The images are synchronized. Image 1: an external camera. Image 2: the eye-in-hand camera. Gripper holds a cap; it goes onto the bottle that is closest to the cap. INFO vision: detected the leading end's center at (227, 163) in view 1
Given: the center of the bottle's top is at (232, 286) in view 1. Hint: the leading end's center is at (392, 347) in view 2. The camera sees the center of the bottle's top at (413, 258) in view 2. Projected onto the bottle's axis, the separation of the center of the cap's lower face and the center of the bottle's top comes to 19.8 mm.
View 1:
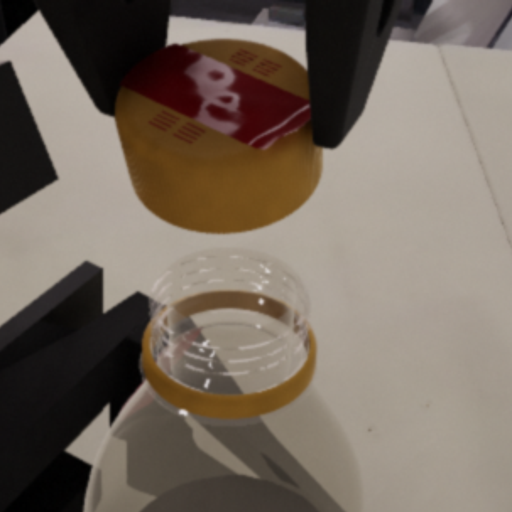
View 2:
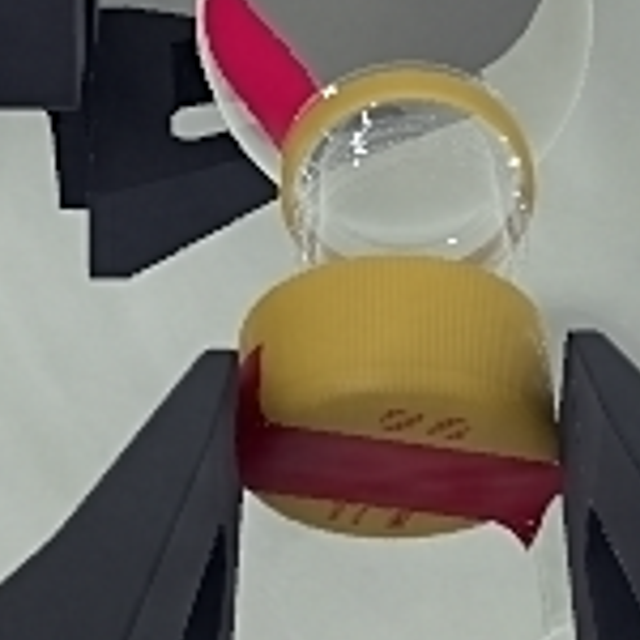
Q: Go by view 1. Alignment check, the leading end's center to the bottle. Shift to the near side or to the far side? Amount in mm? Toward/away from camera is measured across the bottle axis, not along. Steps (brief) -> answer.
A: View 1: leading end at (227, 163), bottle at (232, 286)
View 2: leading end at (392, 347), bottle at (413, 258)
Let g be the gap along the axis, d the offset away from view 1's camera, and s the offset to the right in view 1
s ≈ -0.7 mm
In view 1 it looks 19.2 mm out along the axis: 0.8 g + 0.6 d = 19.2
In view 2 it looks 8.3 mm out along the axis: 0.61 g - 0.74 d - 0.26 s = 8.3
Solving: g = 19.9 mm, d = 5.4 mm
Answer: 5.4 mm to the near side
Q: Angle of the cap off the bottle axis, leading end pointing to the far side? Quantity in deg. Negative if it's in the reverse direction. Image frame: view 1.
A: +15
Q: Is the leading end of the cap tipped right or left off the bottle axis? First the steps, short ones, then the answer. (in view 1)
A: Leading end at (227, 163)
10 mm back along its center line: (219, 110)
If it were straight, that would be at (227, 101)
The difference has a component of 7.5 px left
At about 6.97 px/mm, that's 7.5 / 6.97 = 1.1 mm
Its tail end leans asin(1.1 / 10) = 6° that way, so its leading end points right
Answer: right
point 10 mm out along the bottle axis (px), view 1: (232, 236)
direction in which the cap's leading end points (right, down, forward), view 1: [-0.02, 0.57, 0.82]
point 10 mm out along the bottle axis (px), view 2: (417, 317)
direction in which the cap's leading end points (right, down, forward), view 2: [0.00, -0.69, 0.72]
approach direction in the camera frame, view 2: [0.00, -0.47, 0.88]
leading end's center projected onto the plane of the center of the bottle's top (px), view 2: (388, 224)
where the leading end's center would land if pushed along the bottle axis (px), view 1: (227, 268)
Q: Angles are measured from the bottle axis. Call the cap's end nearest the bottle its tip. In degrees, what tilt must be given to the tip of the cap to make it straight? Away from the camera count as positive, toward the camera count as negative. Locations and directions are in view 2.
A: +16°
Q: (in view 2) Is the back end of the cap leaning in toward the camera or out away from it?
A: away
